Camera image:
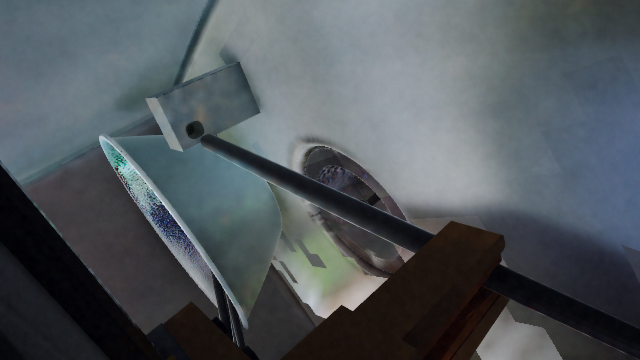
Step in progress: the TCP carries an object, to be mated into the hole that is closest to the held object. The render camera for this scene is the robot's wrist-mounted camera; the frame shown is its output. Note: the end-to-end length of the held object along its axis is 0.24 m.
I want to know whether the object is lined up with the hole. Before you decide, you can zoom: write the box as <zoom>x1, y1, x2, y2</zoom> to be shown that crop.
<zoom>150, 100, 250, 200</zoom>
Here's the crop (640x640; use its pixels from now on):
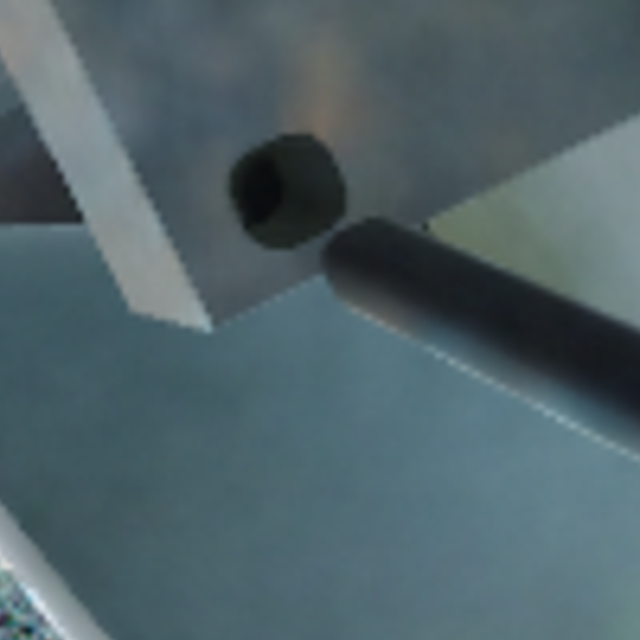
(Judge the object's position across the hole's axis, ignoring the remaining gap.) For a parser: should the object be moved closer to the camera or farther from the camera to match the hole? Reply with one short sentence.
It should be moved farther from the camera.
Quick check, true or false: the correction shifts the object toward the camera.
False
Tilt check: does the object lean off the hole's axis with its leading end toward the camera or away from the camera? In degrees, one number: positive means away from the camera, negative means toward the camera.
-0.9
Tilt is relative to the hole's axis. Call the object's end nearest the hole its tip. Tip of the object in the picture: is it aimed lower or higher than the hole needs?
higher
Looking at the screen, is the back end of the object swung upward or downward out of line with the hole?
downward
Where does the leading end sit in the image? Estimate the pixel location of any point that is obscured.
(363, 259)
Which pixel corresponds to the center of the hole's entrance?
(288, 191)
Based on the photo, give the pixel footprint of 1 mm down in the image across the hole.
10.2
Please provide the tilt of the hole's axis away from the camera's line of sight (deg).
18.6
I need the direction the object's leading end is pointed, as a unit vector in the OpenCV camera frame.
[-0.56, -0.24, 0.79]
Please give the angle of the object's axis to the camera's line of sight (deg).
22.1
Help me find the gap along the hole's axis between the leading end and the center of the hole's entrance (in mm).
27.9
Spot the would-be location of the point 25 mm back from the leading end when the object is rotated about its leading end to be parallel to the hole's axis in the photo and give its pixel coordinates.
(470, 277)
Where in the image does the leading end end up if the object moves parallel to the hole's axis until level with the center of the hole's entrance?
(263, 243)
